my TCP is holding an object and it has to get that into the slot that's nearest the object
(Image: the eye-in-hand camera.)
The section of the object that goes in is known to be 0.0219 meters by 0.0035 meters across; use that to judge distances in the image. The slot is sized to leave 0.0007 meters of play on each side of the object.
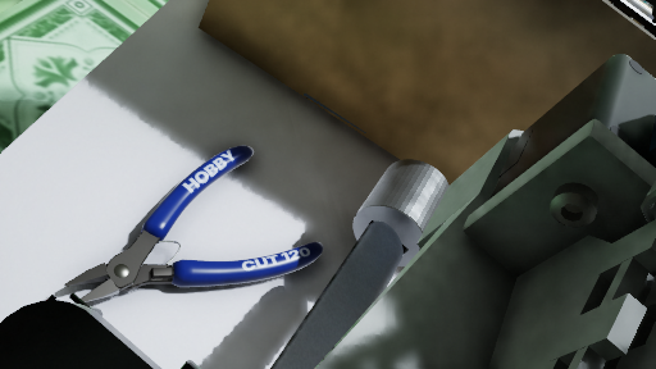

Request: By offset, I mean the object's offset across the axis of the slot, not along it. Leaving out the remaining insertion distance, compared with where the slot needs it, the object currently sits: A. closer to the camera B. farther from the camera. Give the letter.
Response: A
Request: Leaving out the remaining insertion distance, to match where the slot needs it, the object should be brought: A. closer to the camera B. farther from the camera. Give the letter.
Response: B
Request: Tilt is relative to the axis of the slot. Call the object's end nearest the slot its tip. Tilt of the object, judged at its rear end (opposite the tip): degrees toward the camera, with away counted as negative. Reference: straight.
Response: 9°
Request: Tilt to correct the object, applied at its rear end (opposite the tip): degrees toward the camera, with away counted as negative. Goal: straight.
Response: -9°
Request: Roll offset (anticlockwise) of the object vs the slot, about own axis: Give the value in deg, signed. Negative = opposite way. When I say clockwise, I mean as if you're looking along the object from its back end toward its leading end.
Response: -10
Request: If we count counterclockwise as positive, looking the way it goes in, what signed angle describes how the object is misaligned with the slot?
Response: -10°
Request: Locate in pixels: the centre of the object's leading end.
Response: (391, 231)
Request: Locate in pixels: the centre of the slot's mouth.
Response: (388, 237)
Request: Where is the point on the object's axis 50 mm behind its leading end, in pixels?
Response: (353, 294)
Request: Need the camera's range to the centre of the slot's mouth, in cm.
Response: 28.0 cm
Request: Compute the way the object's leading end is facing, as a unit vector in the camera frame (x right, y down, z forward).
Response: [0.40, -0.45, 0.80]
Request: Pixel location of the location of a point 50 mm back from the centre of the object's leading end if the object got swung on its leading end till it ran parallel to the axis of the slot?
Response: (347, 305)
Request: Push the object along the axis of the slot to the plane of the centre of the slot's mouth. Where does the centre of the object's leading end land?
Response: (394, 226)
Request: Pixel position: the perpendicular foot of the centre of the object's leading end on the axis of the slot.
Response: (385, 241)
